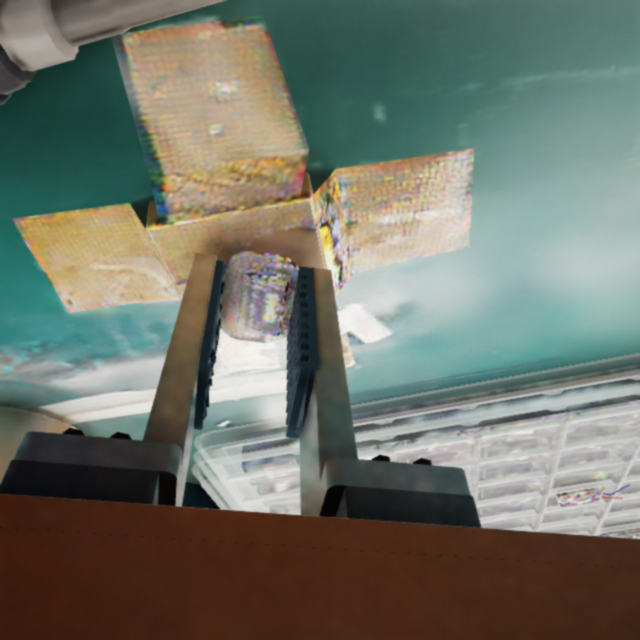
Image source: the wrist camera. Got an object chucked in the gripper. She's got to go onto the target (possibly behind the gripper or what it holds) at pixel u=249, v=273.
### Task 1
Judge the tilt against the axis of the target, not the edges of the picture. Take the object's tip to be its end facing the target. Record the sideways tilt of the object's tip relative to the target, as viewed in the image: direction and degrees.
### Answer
Right, 3°
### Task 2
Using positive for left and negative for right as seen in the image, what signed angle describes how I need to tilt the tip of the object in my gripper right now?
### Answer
3°
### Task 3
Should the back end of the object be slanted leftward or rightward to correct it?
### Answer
It should be slanted rightward.
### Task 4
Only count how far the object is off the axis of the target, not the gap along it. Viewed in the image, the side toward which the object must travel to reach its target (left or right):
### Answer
Left
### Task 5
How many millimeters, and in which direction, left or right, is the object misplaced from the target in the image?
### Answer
2.4 mm, right
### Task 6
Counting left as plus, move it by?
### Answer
2.4 mm
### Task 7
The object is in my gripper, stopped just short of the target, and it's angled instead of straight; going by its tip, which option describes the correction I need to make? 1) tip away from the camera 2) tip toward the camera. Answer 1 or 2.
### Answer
2
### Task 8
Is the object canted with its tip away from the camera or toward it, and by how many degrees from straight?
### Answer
Tip away from the camera, 19°
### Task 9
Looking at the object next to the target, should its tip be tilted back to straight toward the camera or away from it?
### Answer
Its tip should be tilted back toward the camera.
